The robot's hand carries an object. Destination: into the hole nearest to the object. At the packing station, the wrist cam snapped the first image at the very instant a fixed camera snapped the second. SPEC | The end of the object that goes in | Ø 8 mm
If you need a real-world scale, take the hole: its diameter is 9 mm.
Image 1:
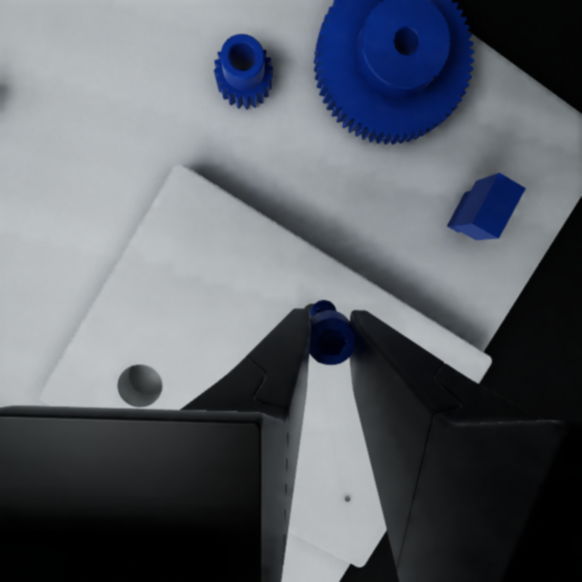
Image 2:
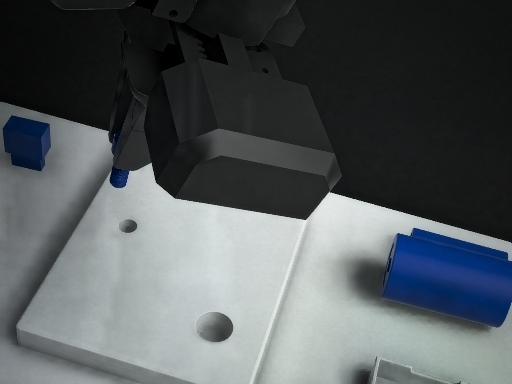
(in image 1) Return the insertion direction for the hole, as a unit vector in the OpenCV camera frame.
[-0.08, -0.08, 0.99]
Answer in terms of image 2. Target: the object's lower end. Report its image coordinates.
[117, 182]
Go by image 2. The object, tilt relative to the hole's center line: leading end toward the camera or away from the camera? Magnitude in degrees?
away, 3°
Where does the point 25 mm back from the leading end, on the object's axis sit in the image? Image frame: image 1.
[330, 338]
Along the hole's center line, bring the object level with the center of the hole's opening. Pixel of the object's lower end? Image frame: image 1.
[310, 301]
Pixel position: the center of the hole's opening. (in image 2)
[127, 225]
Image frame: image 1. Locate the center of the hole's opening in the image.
[313, 314]
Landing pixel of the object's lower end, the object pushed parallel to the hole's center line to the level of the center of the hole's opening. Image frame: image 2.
[117, 228]
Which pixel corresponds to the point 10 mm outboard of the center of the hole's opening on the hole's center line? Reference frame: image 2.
[128, 211]
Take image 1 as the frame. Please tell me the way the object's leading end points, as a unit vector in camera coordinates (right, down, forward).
[0.01, -0.22, 0.98]
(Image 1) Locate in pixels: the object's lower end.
[323, 311]
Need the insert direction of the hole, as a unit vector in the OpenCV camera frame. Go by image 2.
[-0.12, 0.72, 0.69]
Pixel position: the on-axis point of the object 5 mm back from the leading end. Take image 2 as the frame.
[119, 174]
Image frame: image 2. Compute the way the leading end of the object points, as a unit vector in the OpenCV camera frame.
[-0.27, 0.66, 0.70]
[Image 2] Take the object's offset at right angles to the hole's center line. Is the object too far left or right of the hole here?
left
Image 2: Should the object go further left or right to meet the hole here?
right
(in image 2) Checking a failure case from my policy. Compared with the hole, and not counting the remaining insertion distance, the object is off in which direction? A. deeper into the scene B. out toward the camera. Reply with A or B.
B
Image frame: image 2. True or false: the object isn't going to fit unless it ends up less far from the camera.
False
